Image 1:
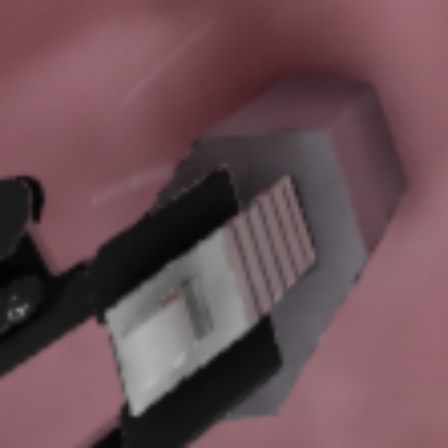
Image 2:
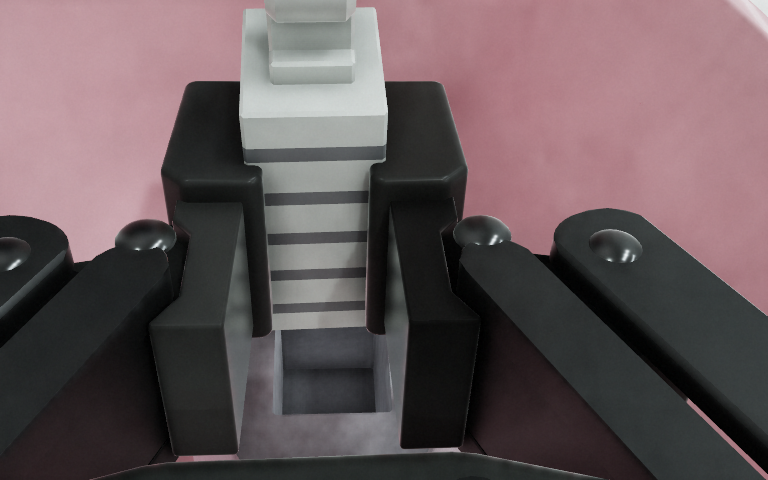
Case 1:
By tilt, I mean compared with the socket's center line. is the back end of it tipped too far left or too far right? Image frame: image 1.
left

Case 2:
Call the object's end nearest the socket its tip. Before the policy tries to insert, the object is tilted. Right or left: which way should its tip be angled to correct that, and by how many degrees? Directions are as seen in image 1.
Left, 3.8 degrees

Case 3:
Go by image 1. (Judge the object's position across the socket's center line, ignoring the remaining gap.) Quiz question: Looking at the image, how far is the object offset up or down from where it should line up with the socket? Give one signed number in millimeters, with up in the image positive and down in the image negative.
+2.6 mm

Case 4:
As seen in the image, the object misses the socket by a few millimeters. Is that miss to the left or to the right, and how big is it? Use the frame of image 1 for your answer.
To the right, 1.1 mm

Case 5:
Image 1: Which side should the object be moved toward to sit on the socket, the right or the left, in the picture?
left
